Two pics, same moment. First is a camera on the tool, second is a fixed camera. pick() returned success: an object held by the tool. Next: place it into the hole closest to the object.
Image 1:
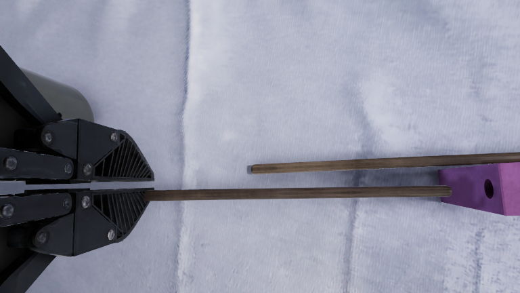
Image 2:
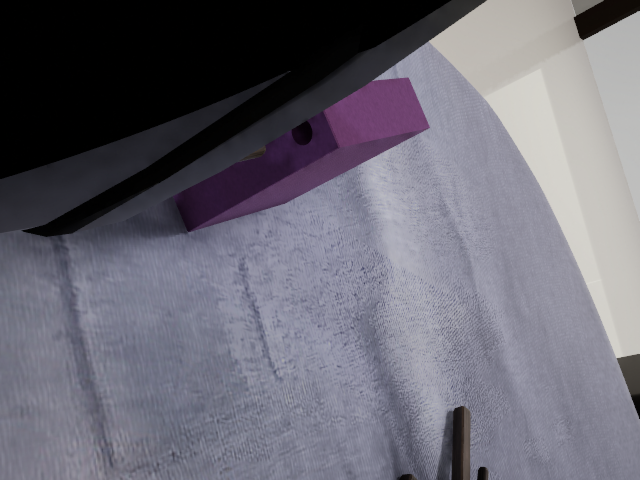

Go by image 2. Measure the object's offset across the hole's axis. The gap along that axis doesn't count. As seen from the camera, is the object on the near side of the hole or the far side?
far
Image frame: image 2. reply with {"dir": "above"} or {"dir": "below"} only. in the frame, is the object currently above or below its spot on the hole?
{"dir": "below"}
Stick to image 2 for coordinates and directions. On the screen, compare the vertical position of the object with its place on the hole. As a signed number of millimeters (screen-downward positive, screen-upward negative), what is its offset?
+2.4 mm
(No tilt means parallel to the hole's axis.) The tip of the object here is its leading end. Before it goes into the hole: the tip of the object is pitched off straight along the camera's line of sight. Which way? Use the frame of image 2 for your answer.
Toward the lens
